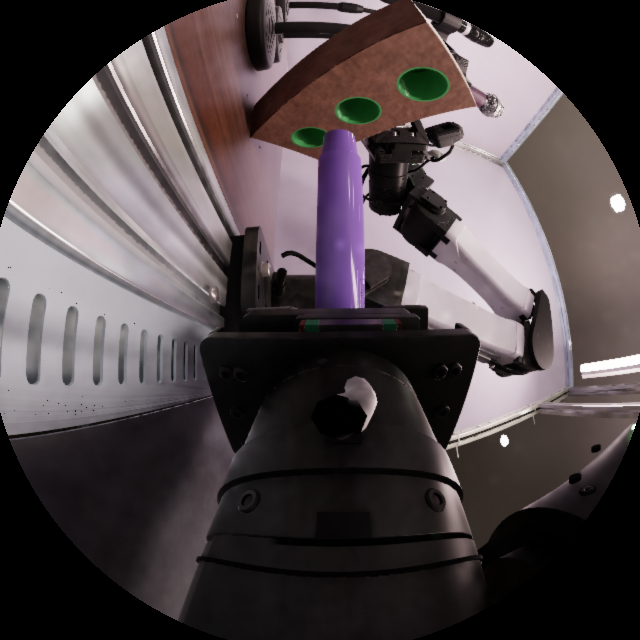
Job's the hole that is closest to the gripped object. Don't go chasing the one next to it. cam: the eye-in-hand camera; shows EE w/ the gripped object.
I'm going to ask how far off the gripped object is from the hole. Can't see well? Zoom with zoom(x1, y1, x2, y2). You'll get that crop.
zoom(220, 40, 450, 270)
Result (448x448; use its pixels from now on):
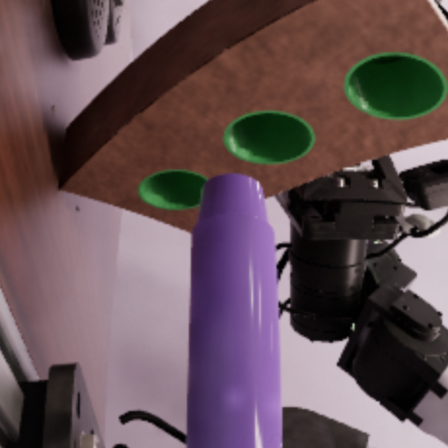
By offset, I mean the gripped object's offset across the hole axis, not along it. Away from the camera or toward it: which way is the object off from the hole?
toward
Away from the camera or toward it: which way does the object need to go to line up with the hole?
away
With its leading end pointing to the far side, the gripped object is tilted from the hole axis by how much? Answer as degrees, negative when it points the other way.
+1.3
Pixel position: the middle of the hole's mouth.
(269, 139)
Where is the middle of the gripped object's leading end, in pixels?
(232, 189)
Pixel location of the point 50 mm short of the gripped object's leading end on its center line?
(234, 295)
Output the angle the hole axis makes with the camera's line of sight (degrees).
48.3°
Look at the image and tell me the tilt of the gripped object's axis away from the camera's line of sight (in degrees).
53.3°
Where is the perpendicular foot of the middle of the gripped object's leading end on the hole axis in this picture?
(275, 201)
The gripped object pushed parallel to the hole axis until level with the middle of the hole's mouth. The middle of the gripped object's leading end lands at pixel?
(228, 126)
